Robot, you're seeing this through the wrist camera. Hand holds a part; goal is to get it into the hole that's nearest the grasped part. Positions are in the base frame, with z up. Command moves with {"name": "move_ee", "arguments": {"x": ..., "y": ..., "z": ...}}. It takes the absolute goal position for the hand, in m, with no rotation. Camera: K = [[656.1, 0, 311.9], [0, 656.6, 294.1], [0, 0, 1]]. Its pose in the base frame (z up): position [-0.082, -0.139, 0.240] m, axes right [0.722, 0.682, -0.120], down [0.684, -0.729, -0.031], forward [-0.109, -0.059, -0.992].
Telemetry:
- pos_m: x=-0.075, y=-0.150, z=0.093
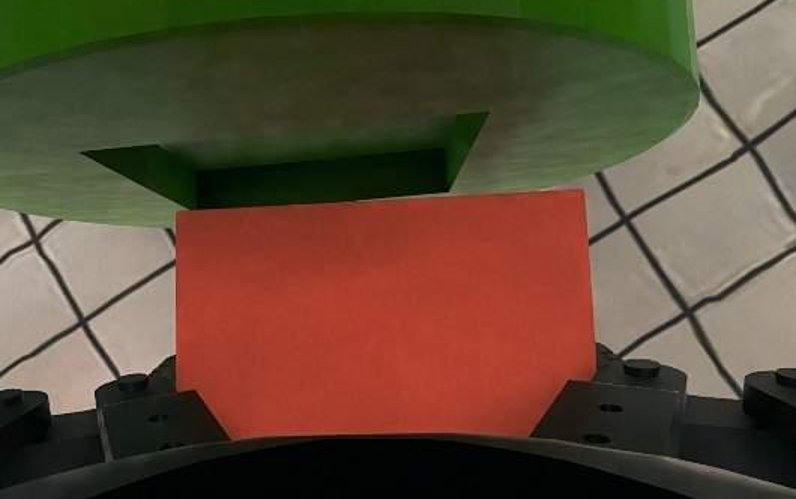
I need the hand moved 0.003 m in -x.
{"name": "move_ee", "arguments": {"x": -0.078, "y": -0.150, "z": 0.093}}
